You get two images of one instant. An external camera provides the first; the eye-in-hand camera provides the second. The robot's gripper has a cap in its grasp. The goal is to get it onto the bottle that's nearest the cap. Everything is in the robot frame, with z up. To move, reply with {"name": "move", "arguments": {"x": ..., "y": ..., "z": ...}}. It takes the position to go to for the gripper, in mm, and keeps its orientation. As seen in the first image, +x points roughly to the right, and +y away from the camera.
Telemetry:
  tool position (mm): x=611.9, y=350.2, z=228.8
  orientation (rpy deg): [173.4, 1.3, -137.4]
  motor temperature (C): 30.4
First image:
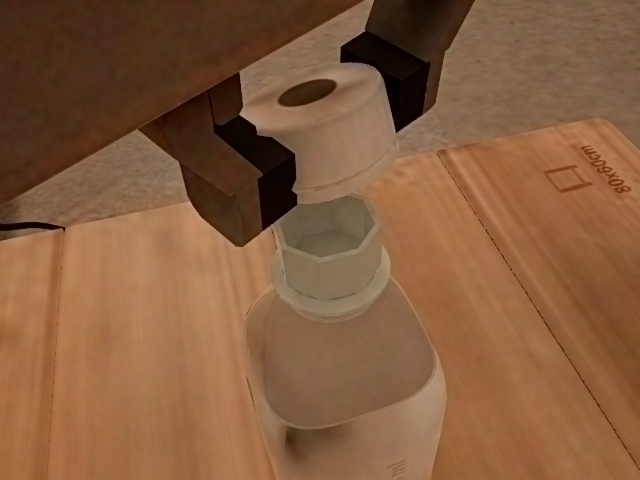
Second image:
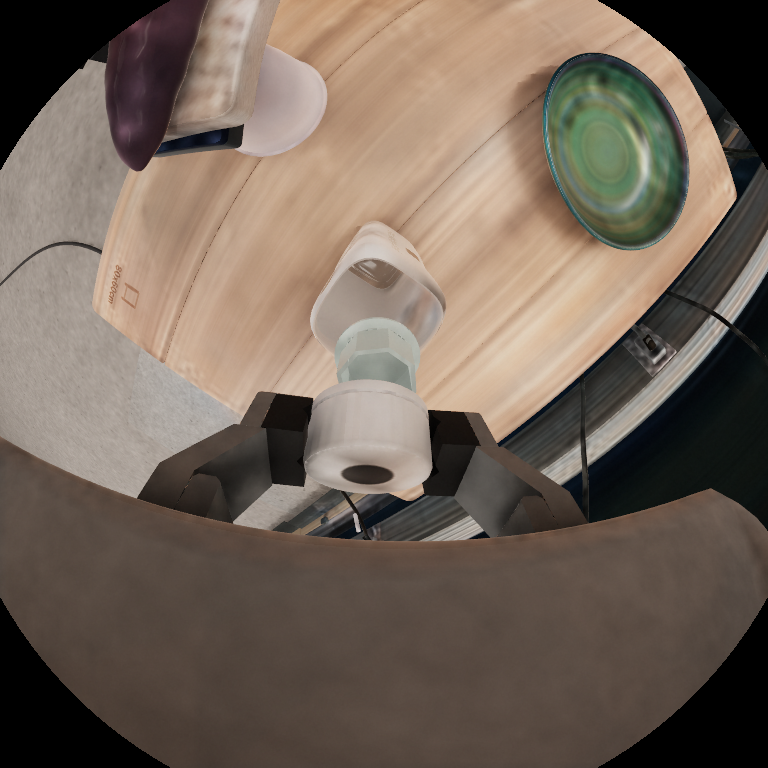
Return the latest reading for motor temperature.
30.4 C
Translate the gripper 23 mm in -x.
{"name": "move", "arguments": {"x": 588.9, "y": 350.2, "z": 228.8}}
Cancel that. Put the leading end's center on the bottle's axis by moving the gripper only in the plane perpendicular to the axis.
{"name": "move", "arguments": {"x": 610.1, "y": 349.0, "z": 228.8}}
